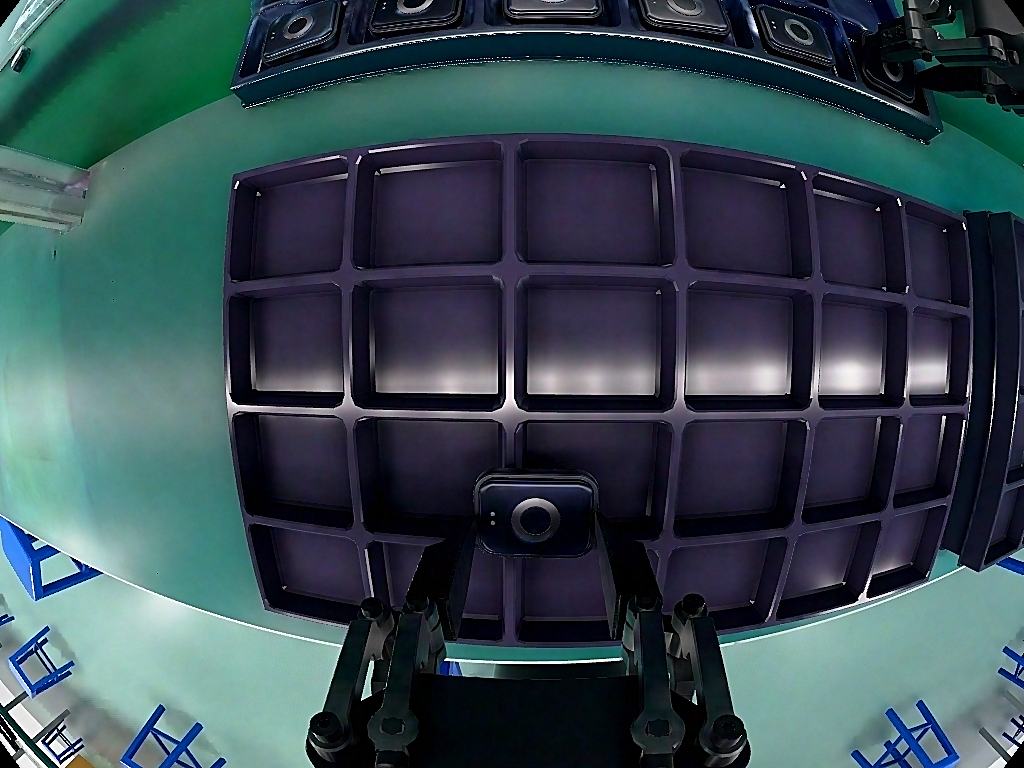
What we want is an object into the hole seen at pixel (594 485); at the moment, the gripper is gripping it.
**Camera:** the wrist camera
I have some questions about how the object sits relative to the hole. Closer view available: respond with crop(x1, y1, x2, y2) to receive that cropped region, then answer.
crop(400, 328, 840, 768)
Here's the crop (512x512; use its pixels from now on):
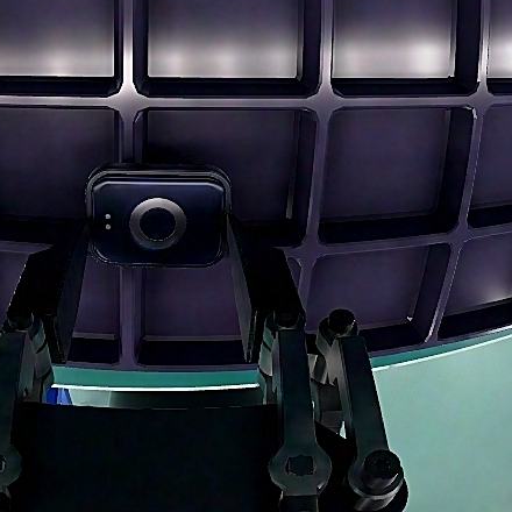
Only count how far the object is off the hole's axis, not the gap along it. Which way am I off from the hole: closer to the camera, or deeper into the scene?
Deeper into the scene.
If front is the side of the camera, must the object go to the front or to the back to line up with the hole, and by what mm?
To the front, 6.0 mm.
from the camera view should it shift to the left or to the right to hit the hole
to the right
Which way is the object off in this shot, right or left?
It's off to the left.
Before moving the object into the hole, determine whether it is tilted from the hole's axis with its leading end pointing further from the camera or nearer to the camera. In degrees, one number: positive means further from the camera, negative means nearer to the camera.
0
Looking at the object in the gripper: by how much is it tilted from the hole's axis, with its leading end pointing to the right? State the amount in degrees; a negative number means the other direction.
0
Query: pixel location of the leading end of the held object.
(158, 212)
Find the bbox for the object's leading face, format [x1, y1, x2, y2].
[88, 161, 229, 258]
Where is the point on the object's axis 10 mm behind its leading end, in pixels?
(157, 223)
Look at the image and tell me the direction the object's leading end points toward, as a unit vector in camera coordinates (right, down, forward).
[0.07, -0.11, 0.99]
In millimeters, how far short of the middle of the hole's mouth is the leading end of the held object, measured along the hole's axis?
2.9 mm
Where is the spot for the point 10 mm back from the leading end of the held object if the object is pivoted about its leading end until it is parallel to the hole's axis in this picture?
(158, 223)
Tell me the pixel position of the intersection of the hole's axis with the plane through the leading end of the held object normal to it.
(226, 185)
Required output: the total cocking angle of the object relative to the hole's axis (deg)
0
